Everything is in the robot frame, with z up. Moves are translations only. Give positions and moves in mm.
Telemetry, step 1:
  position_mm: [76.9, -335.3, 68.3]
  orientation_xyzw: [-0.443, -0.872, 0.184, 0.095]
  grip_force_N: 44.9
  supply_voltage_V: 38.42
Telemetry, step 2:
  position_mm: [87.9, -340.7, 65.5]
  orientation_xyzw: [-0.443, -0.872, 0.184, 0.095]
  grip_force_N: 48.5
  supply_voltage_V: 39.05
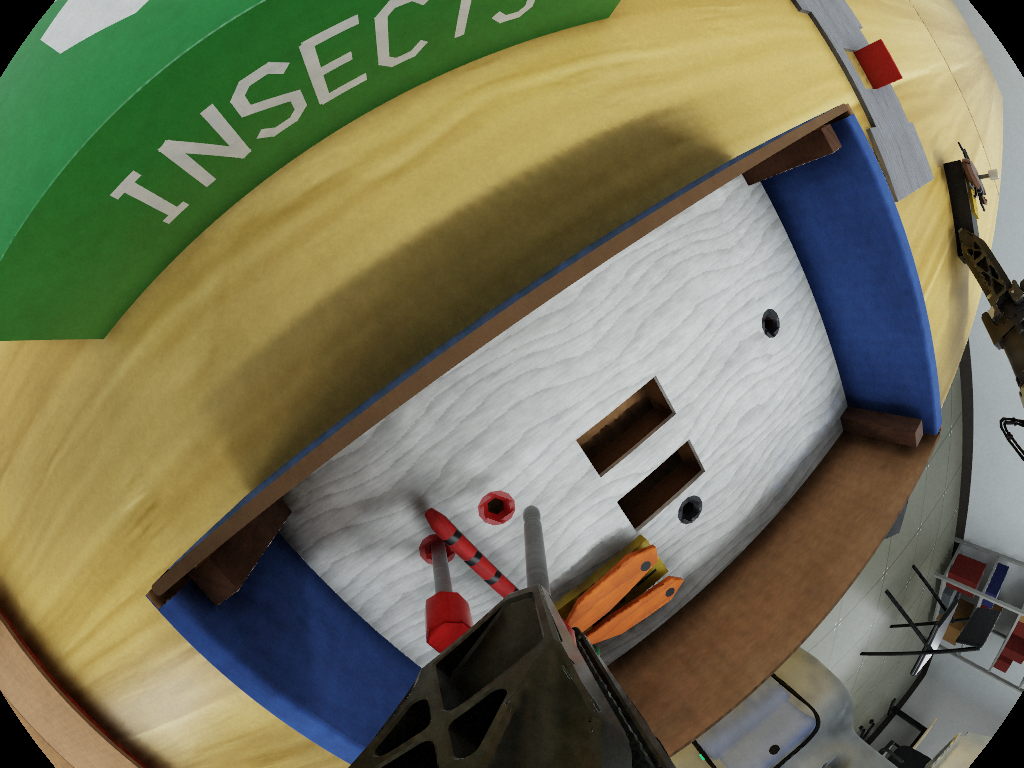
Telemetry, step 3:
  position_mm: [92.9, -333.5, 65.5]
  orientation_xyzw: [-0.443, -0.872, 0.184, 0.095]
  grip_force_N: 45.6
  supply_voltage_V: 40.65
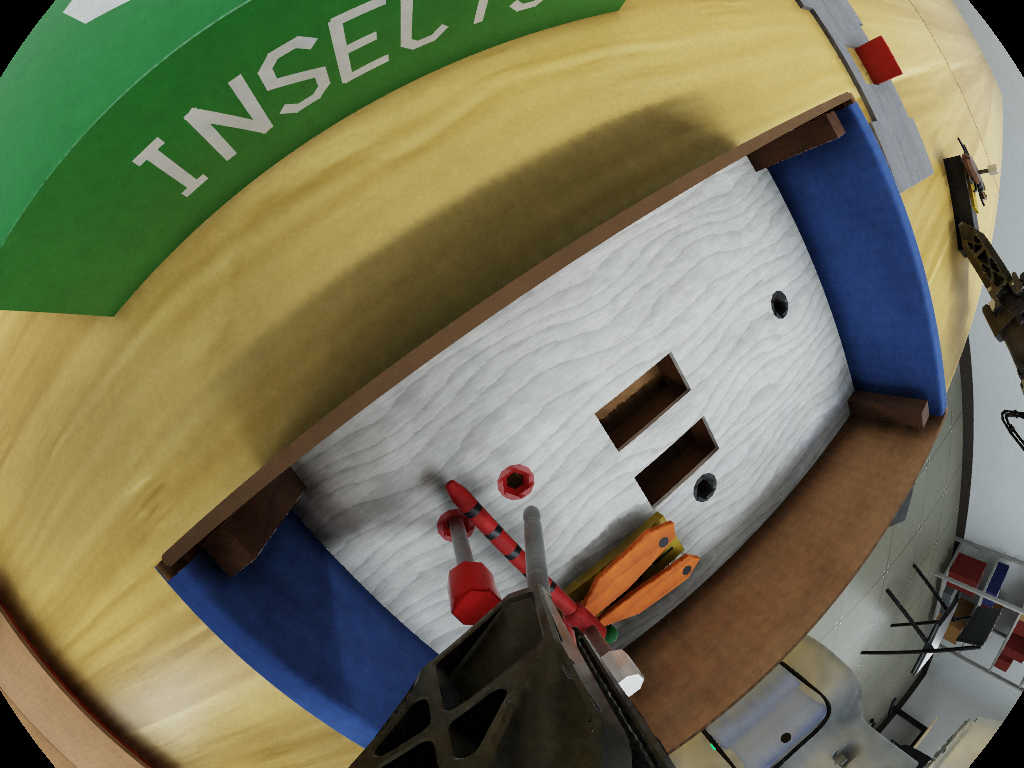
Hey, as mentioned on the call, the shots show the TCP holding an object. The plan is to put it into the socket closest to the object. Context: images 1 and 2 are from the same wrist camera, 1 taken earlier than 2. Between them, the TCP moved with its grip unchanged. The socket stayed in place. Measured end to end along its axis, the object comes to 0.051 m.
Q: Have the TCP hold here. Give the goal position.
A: [92.9, -333.5, 65.5]

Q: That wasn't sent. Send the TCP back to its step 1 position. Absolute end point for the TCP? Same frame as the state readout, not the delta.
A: [76.9, -335.3, 68.3]
